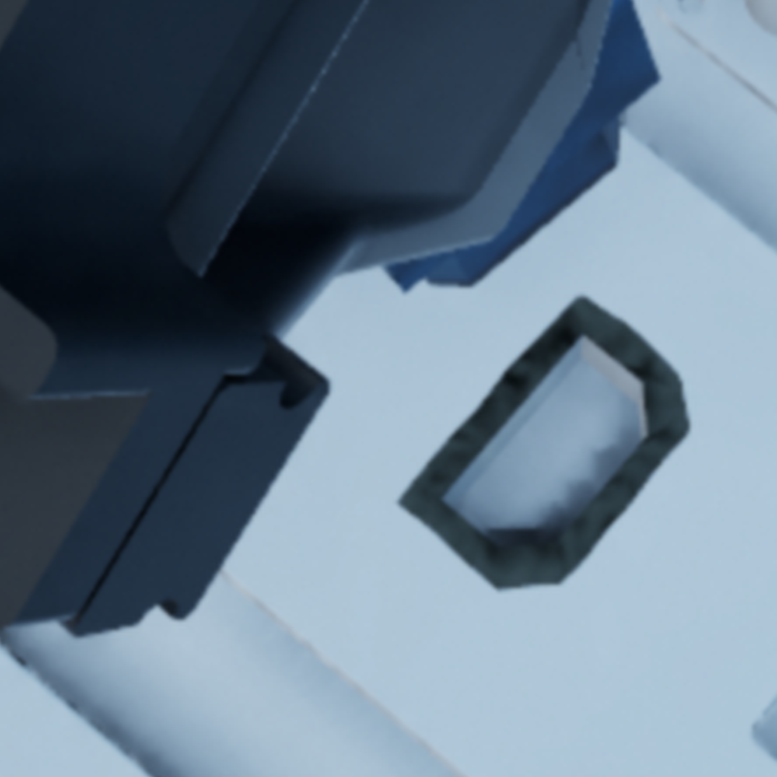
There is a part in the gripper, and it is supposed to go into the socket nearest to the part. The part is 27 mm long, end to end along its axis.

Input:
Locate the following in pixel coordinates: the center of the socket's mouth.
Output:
(556, 451)
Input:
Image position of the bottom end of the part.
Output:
(508, 185)
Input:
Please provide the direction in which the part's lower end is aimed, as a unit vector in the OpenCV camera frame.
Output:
[0.13, 0.35, 0.93]
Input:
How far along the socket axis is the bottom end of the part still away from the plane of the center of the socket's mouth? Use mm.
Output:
Unclear when looking along the axis: probably 33 to 59 mm. A look from the side would help.
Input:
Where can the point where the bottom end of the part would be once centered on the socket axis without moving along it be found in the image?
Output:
(559, 316)
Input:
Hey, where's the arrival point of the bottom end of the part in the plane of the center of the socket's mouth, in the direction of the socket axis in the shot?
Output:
(516, 344)
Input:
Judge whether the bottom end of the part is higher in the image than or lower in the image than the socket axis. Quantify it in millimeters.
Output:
Higher, 9 mm
